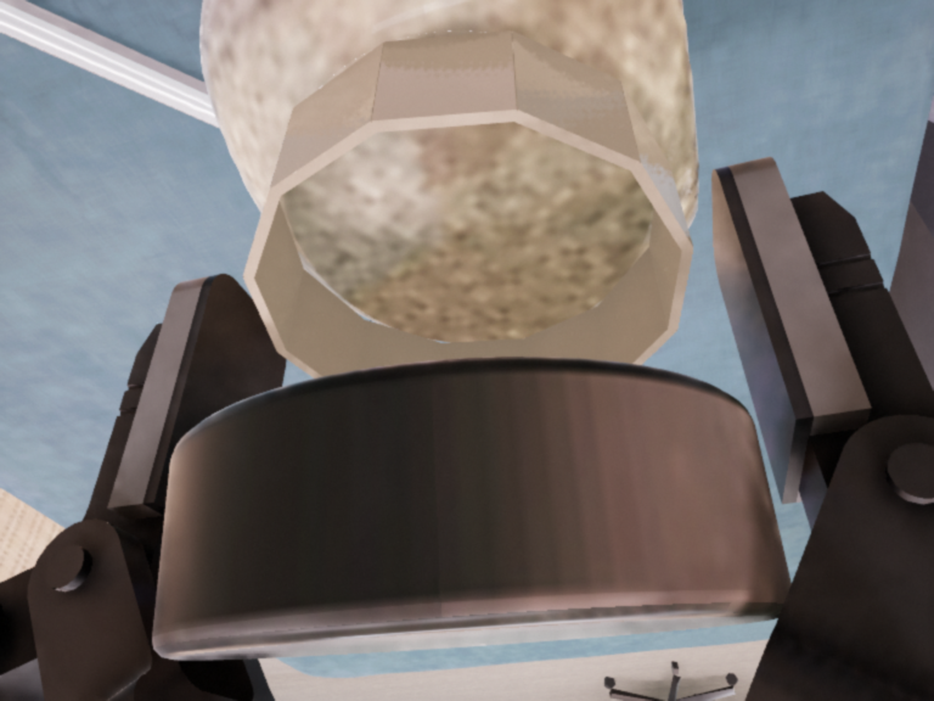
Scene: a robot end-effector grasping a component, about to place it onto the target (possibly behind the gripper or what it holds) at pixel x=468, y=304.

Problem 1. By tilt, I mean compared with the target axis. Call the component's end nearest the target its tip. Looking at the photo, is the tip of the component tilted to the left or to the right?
To the left.

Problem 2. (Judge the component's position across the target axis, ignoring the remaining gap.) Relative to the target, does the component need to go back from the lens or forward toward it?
Forward toward the lens, 5 mm.

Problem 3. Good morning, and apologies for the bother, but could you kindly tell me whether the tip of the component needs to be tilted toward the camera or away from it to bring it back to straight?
Away

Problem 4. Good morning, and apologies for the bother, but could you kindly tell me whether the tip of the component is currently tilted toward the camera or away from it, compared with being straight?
Toward

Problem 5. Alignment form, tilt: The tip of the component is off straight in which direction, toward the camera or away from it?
The tip is off straight by 16.6° toward the camera.
